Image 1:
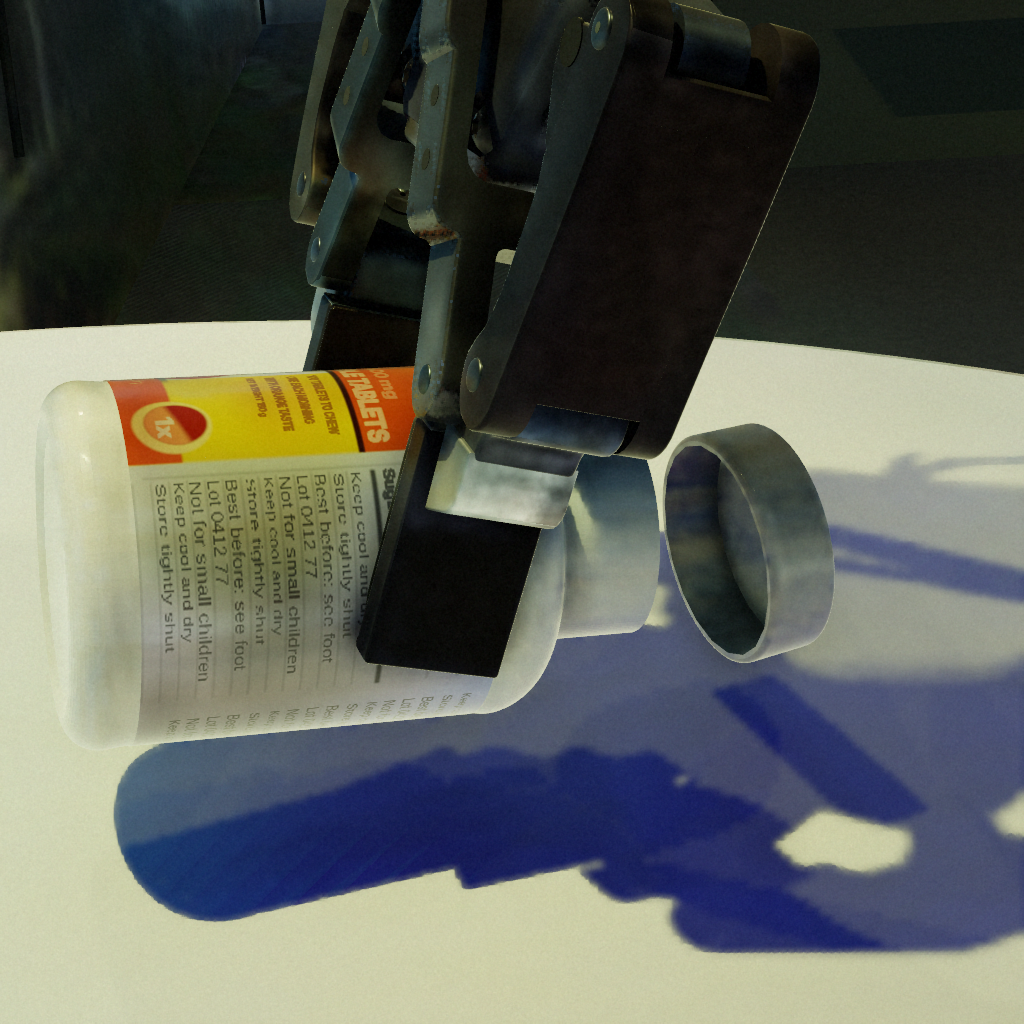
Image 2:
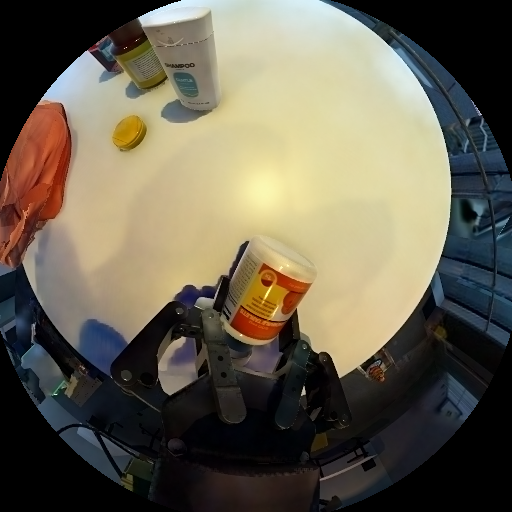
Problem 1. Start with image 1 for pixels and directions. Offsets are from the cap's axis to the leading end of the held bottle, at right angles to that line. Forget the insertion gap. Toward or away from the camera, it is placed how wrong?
Too much toward the camera

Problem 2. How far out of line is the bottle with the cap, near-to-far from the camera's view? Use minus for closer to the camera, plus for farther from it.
-6.2 mm

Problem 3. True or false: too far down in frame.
False

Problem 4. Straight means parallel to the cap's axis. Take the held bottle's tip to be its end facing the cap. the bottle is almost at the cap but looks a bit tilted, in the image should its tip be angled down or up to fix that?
its tip should be angled up.

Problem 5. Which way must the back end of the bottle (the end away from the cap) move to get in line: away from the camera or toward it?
Toward it
